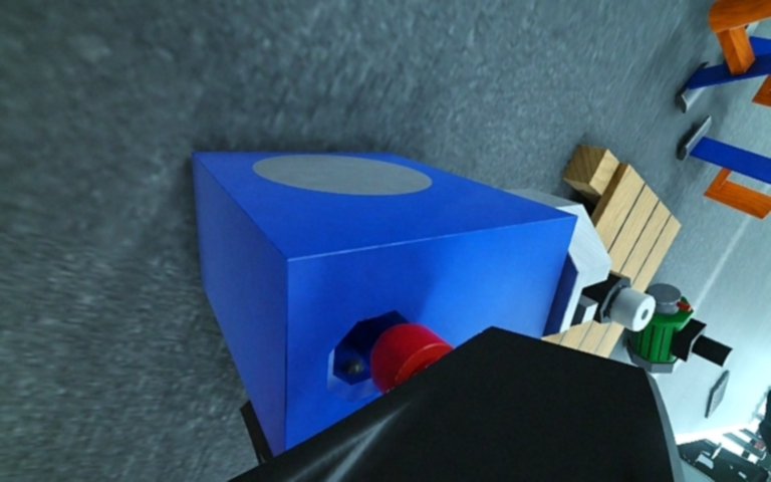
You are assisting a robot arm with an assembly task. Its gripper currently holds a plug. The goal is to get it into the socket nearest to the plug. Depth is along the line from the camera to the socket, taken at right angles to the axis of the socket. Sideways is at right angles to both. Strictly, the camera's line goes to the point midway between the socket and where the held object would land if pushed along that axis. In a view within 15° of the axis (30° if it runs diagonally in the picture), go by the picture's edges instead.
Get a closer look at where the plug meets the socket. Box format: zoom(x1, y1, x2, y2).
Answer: zoom(290, 270, 500, 480)
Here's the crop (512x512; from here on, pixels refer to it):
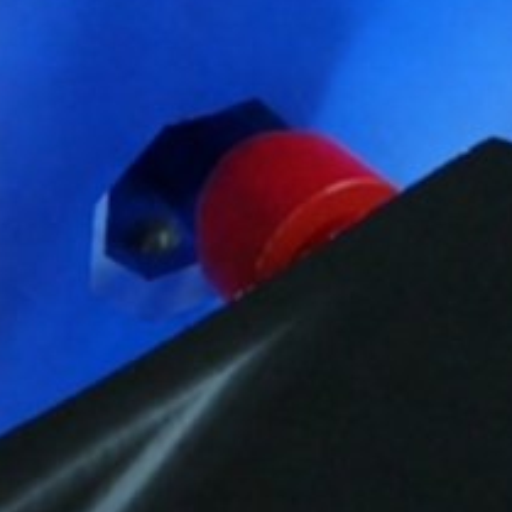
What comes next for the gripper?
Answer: Tilt the plug's rear end 6 degrees further from the camera, pivoting on its leading end. Move the plug 5 mm to the left and 1 mm further from the camera. Then slide it straight in.
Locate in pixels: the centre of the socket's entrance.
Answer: [202, 212]
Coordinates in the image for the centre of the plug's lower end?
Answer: [257, 193]
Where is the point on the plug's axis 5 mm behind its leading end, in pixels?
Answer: [287, 224]
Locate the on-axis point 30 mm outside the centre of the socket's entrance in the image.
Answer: [438, 473]
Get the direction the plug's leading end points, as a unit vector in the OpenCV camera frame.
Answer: [-0.49, -0.28, 0.83]
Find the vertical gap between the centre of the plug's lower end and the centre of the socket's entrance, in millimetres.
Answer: 4
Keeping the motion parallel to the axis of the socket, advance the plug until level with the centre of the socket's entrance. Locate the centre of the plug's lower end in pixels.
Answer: [231, 168]
